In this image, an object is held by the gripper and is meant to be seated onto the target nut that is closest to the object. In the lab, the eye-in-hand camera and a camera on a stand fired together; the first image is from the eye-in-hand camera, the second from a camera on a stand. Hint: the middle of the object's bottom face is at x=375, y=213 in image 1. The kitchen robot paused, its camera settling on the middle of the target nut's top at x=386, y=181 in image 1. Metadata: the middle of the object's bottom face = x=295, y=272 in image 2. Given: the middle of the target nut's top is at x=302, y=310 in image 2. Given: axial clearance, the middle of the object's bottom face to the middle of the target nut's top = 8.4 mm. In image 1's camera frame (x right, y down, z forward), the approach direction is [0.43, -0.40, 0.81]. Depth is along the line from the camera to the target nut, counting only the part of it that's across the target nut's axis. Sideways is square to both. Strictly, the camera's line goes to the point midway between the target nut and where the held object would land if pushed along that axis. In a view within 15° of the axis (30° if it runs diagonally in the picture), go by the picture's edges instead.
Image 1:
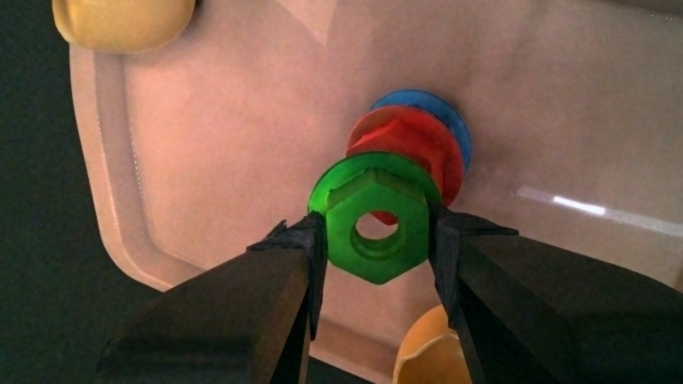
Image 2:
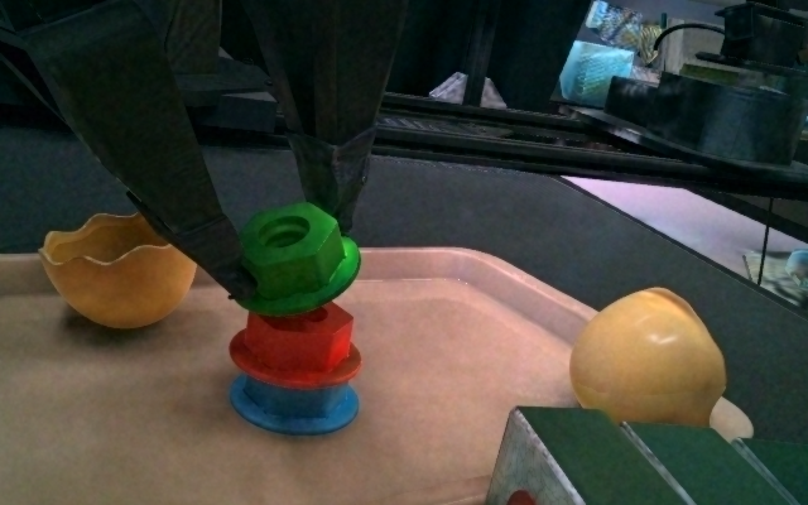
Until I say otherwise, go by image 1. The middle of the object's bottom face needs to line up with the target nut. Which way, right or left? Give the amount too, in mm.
3 mm left

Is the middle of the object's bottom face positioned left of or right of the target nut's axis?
Right

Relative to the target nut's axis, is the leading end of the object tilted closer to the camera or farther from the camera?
Farther

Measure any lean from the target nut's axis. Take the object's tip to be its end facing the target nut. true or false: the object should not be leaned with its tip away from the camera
true

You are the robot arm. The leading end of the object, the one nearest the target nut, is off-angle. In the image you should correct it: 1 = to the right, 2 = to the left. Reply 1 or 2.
1

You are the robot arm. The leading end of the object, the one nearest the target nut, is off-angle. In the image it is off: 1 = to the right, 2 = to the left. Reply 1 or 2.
2

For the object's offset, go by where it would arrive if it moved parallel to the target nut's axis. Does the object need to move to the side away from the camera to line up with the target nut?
No
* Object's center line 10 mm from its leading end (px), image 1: x=377, y=230
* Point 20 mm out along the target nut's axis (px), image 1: x=355, y=214
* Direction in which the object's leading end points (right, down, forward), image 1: [-0.01, -0.37, 0.93]
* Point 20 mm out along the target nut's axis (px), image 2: x=313, y=237
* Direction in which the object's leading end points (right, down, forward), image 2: [0.14, 0.79, 0.60]
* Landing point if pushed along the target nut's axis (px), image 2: x=291, y=302
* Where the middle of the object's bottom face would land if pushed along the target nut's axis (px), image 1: x=387, y=200

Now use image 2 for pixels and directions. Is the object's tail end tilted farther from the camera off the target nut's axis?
No

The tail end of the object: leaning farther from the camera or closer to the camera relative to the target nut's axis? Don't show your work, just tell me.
Closer
